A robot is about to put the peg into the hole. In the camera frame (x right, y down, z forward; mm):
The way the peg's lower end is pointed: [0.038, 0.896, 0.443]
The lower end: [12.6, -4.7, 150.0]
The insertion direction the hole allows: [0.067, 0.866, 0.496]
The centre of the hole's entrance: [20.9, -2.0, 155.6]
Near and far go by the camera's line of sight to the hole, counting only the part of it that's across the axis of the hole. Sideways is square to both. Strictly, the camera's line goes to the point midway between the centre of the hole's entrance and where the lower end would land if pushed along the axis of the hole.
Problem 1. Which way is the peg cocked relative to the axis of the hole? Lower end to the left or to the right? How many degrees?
left, 1.3 degrees

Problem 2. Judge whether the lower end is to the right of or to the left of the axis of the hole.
left

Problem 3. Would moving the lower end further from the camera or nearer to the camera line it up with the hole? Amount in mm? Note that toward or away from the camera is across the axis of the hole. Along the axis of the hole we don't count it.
further, 4 mm

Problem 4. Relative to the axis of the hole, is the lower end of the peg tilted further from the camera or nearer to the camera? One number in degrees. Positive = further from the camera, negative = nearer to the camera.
-3.6
